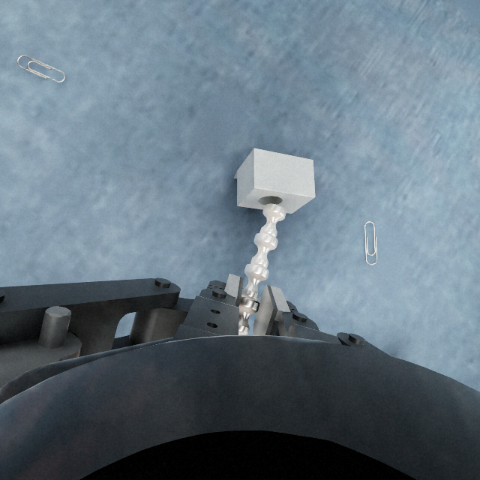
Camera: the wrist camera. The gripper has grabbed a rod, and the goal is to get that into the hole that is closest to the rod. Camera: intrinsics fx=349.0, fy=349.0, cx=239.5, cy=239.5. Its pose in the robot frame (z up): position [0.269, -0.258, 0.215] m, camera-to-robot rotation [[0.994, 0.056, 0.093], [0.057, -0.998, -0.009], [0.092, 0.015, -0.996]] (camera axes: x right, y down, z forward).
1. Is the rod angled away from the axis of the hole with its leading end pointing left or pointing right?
Right
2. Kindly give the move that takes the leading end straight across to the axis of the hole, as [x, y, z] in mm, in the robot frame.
[-2.9, 0.3, 1.2]
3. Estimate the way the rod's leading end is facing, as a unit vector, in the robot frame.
[0.26, 0.93, -0.27]
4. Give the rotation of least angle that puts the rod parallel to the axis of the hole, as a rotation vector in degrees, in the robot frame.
[-1, 5, 16]
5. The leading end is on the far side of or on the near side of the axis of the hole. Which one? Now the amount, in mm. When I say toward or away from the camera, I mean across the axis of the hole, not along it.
Far side, 2 mm
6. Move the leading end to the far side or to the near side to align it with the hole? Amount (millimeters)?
Near side, 2 mm
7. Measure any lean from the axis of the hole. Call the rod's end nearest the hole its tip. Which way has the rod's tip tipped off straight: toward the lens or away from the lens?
Away from the lens, by 3°.
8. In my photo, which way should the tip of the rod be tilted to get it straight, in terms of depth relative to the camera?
Toward the camera
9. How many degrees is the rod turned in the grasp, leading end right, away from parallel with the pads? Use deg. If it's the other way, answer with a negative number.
1
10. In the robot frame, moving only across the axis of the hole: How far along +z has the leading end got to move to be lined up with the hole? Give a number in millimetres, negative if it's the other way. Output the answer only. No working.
1
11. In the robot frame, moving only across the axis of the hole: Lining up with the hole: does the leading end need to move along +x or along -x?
-x
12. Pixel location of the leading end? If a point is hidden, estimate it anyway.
[275, 208]
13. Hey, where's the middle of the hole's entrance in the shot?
[270, 200]
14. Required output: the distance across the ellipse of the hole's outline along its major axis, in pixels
24 px
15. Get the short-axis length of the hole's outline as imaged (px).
9 px
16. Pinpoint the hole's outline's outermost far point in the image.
[270, 205]
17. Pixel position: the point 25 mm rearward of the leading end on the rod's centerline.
[262, 254]
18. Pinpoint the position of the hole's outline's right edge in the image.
[282, 200]
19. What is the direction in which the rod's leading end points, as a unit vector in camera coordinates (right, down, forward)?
[0.29, -0.91, 0.29]
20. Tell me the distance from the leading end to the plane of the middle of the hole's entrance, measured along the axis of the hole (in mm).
3 mm
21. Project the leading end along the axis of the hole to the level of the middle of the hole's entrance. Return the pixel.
[275, 202]
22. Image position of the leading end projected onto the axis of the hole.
[270, 207]
